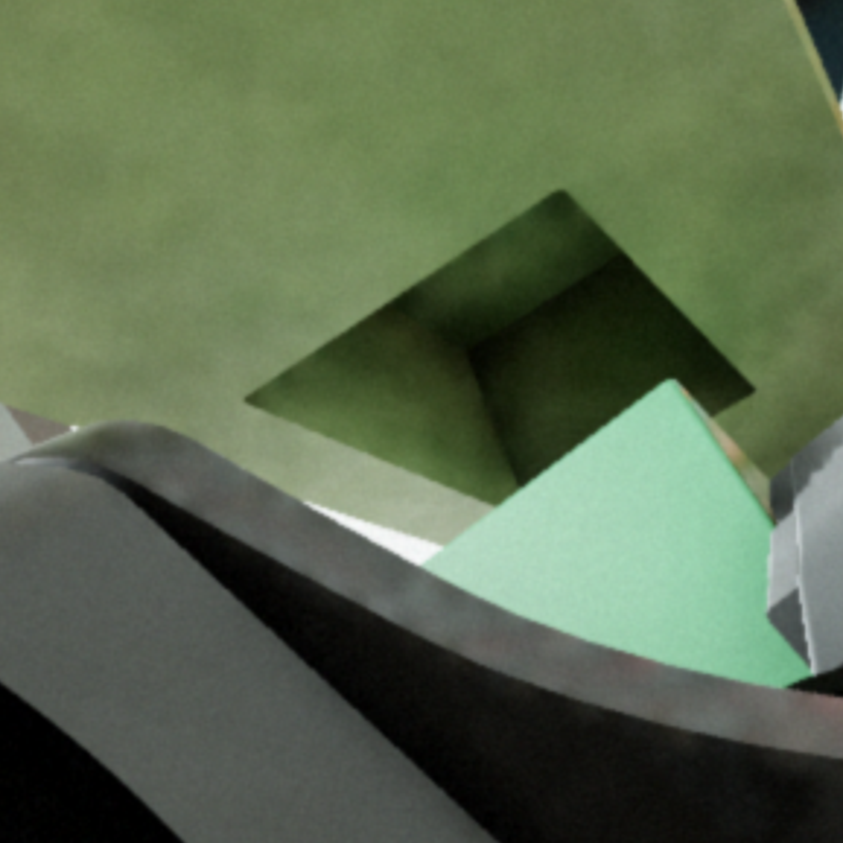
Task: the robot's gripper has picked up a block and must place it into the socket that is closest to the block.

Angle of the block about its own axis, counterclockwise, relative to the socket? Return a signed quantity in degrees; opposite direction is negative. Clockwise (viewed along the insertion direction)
-5
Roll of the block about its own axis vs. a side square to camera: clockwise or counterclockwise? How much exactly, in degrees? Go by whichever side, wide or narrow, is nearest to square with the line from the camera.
11 degrees counterclockwise
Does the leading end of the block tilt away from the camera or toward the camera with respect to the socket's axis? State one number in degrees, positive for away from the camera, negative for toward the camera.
-4
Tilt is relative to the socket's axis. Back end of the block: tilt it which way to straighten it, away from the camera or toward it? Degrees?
Toward the camera, 4°
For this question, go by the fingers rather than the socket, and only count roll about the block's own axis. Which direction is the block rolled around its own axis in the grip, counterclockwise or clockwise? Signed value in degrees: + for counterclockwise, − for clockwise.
-8
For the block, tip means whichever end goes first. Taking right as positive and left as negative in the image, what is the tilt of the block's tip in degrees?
-10°
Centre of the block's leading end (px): (606, 534)
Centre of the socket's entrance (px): (542, 394)
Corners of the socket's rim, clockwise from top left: (239, 400), (561, 186), (757, 390), (531, 522)
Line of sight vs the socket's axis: 60 degrees
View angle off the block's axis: 73 degrees
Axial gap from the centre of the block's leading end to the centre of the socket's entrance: 13.9 mm
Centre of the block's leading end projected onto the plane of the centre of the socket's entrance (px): (548, 394)
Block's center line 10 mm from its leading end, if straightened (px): (651, 642)
